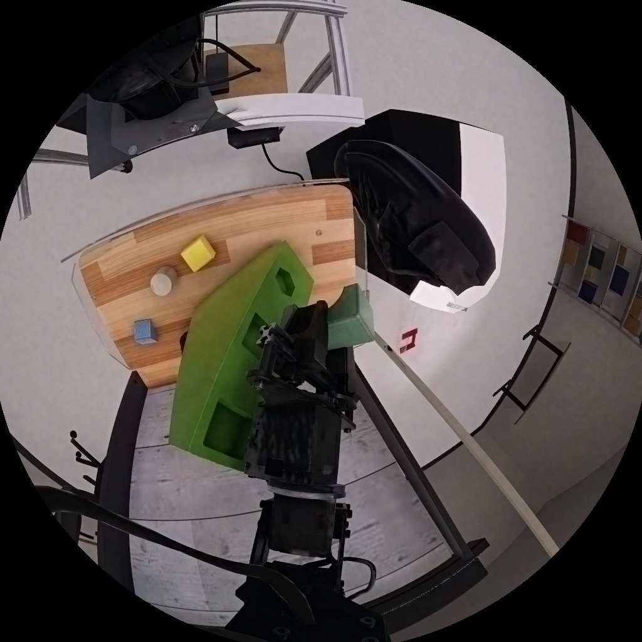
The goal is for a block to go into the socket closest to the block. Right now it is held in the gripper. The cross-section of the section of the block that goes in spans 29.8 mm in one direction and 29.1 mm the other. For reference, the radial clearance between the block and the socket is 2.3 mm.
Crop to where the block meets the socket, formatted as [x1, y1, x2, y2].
[160, 200, 380, 420]
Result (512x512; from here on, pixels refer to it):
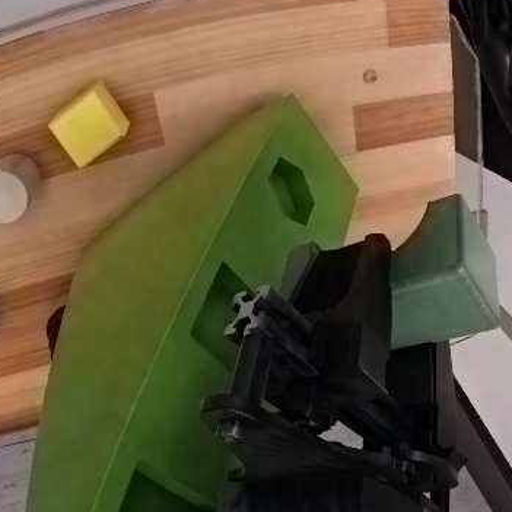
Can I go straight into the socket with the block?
No. Twist the block 5° clockwise, as seen from its tail end. Move the block 4.9 mm nearer to the camera. Then push it straight in.
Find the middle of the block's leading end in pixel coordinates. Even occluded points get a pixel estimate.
[304, 308]
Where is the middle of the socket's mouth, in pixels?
[238, 326]
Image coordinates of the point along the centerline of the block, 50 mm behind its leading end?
[444, 269]
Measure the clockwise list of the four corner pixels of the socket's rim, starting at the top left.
[222, 259], [278, 318], [255, 392], [188, 334]
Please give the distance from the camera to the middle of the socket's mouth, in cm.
18.8 cm
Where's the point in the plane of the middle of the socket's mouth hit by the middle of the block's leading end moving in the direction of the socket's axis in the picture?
[246, 323]
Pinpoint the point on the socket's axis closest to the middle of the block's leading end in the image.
[296, 310]
